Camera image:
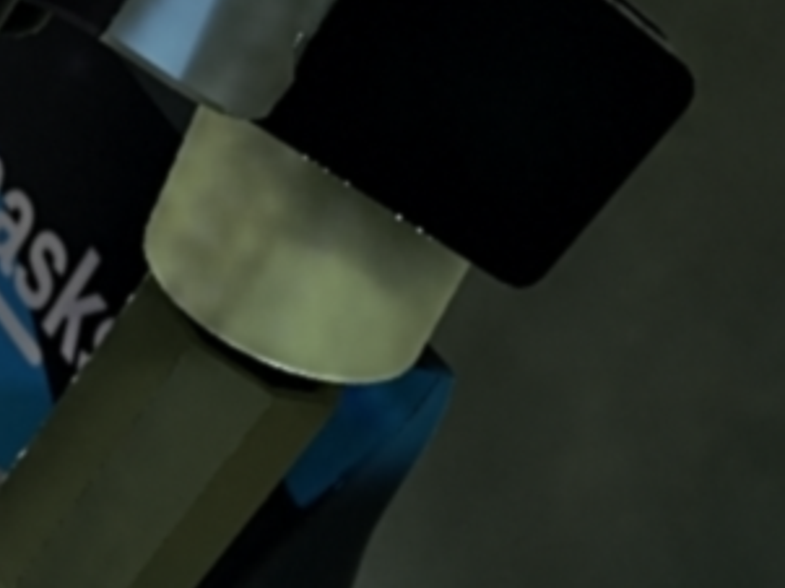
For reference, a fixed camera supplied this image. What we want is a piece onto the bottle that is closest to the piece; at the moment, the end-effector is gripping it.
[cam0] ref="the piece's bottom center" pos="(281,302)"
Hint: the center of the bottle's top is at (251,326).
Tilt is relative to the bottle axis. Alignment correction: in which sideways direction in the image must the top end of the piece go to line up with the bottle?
Right
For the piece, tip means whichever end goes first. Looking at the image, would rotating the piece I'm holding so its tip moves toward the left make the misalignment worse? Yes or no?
No
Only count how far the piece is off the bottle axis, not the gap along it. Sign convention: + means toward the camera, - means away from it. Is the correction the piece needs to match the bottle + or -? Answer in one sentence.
The correction is -.
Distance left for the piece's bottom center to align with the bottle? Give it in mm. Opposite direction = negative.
+0.8
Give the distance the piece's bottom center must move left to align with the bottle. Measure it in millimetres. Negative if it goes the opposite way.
+0.8
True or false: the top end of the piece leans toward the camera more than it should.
True
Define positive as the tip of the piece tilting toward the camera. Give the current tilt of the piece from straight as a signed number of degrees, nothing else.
-4
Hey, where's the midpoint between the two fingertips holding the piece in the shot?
(557,97)
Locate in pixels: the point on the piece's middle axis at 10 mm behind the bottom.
(325,205)
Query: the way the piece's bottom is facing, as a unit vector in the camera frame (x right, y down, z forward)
[-0.49, 0.75, 0.45]
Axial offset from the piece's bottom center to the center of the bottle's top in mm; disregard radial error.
4.1 mm
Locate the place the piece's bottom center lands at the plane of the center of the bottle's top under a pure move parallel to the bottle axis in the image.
(255,337)
